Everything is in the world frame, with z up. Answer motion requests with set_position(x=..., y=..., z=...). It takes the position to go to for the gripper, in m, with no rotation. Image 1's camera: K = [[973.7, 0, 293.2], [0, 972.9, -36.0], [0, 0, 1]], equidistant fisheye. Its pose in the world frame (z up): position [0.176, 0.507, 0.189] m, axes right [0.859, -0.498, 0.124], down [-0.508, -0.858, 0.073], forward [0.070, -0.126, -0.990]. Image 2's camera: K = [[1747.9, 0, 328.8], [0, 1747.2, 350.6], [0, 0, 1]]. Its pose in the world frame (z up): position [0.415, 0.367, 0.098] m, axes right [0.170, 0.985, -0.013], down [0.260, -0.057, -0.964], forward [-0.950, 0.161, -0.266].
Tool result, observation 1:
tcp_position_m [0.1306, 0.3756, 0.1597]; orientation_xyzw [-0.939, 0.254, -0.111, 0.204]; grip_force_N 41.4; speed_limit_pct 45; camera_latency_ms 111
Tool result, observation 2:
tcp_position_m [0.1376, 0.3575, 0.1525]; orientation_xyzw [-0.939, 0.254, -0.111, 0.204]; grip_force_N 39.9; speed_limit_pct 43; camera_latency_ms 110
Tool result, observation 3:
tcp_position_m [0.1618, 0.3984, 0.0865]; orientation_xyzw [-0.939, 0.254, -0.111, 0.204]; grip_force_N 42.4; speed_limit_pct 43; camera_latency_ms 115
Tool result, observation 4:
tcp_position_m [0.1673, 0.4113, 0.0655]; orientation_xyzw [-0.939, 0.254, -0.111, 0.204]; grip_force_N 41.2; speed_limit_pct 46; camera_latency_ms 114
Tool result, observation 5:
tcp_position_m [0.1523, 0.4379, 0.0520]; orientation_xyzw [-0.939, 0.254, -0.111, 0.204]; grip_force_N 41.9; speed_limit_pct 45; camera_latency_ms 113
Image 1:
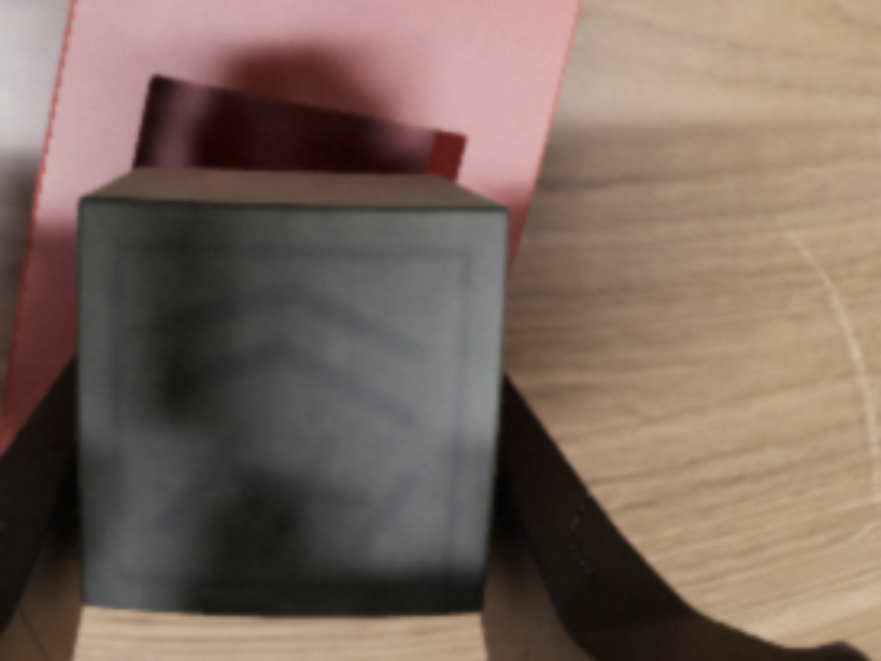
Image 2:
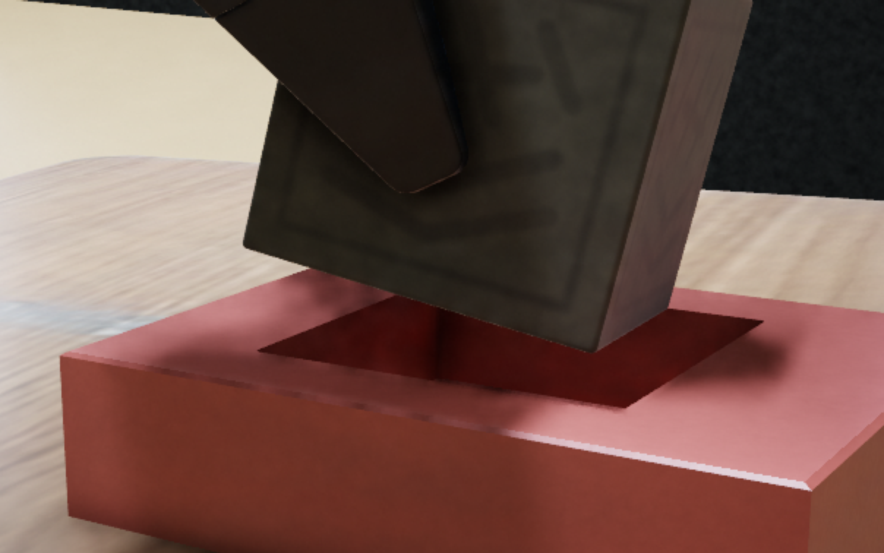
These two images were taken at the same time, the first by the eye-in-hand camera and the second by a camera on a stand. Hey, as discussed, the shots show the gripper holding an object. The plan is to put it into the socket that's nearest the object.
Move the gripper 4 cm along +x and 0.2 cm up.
set_position(x=0.1923, y=0.4379, z=0.0540)
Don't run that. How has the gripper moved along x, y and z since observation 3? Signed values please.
[-0.0095, 0.0395, -0.0345]
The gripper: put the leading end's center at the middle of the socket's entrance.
set_position(x=0.1560, y=0.4453, z=0.0436)
